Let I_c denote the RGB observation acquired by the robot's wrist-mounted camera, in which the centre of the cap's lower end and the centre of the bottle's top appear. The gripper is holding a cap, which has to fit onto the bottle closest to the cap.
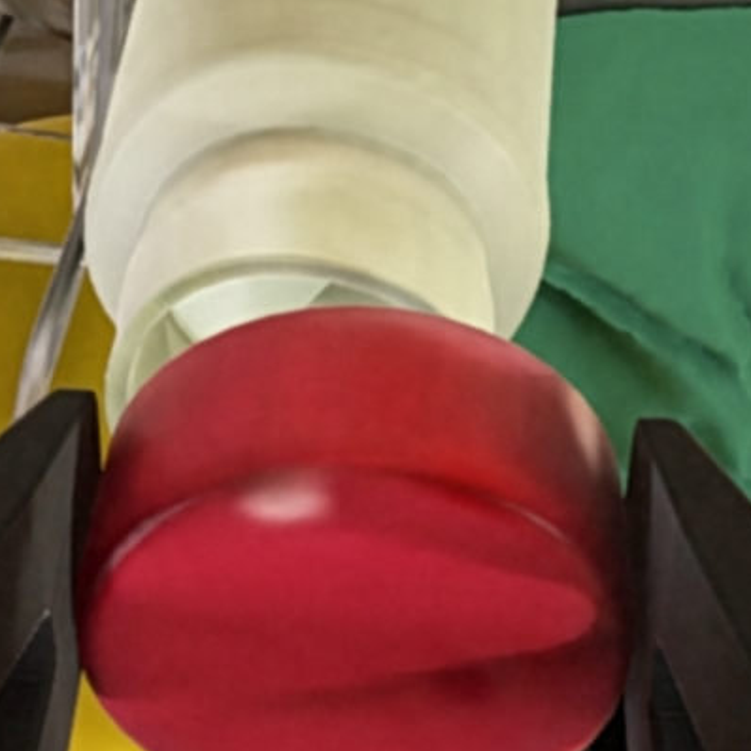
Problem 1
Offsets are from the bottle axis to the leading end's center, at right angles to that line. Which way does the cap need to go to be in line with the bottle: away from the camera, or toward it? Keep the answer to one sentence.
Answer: It needs to go away from the camera.

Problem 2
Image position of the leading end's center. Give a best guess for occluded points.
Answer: [362, 499]

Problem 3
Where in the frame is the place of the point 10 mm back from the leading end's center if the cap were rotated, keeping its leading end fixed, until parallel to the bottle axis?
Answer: [355, 613]

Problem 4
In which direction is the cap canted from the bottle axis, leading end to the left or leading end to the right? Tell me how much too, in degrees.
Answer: 0 deg

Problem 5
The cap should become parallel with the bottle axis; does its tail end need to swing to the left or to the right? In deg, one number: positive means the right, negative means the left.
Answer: 0

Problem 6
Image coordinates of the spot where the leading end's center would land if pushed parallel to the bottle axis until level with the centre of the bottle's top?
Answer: [371, 360]

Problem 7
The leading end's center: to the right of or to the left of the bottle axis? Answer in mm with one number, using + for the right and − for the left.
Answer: 6

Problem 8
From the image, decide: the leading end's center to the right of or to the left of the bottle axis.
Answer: Right

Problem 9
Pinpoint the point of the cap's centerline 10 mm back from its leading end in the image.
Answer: [355, 615]

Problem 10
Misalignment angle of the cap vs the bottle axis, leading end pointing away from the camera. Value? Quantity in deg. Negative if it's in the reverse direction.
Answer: -1

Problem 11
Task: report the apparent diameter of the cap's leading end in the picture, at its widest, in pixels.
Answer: 515 px

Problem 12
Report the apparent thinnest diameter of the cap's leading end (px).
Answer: 359 px

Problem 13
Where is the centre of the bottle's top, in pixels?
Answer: [295, 410]

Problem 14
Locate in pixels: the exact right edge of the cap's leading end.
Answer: [619, 521]
